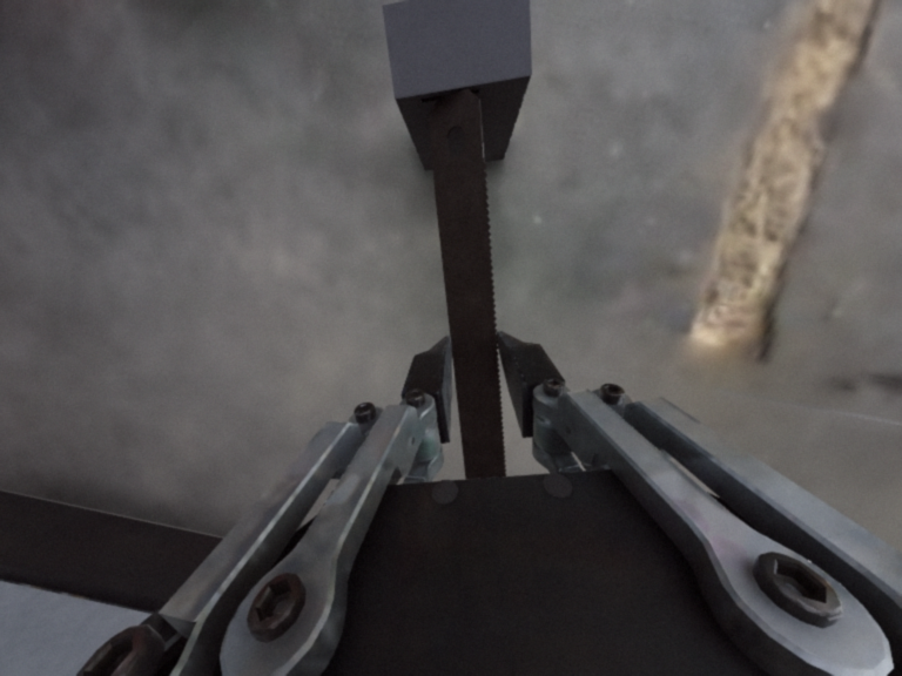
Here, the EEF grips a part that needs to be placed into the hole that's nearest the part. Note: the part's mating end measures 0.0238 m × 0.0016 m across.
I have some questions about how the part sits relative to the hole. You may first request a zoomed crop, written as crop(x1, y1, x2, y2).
crop(320, 20, 610, 310)
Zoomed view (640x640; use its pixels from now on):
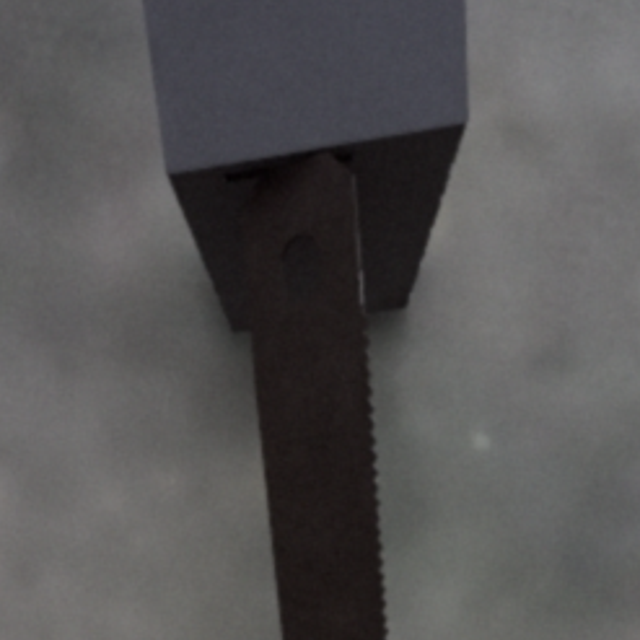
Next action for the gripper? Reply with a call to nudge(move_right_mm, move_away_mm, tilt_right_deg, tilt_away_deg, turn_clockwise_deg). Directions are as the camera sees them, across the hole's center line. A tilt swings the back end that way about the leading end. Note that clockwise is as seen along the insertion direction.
nudge(-0.9, 0.4, 0, 0, 20)
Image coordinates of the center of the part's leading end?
[293, 167]
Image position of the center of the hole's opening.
[288, 167]
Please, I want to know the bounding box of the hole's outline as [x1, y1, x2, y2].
[223, 151, 353, 182]
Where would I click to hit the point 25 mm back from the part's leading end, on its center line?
[306, 316]
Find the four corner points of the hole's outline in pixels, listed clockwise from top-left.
[223, 174], [353, 151], [353, 161], [225, 182]
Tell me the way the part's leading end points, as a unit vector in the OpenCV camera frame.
[-0.10, -0.97, -0.24]
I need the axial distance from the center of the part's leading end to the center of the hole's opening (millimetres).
0.3
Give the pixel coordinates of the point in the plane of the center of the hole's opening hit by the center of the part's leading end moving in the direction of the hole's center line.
[293, 165]
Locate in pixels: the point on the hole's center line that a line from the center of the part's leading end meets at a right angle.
[288, 169]
